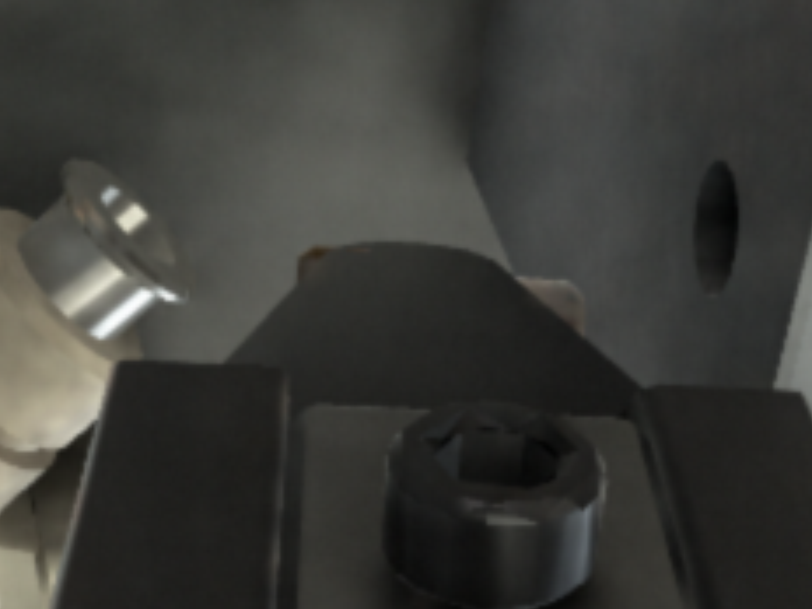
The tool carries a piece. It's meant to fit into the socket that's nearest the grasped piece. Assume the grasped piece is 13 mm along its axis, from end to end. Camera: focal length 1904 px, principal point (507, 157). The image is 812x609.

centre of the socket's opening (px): (715, 228)
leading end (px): (583, 325)
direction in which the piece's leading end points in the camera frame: [1.00, 0.04, 0.05]
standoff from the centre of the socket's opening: 2.8 mm
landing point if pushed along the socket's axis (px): (640, 326)

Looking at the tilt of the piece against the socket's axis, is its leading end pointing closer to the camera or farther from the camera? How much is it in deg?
12 deg closer

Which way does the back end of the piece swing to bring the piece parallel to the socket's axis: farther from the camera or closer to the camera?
closer

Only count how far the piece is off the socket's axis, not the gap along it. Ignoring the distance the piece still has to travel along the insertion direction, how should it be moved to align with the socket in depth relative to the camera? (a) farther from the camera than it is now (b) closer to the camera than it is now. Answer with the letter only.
b
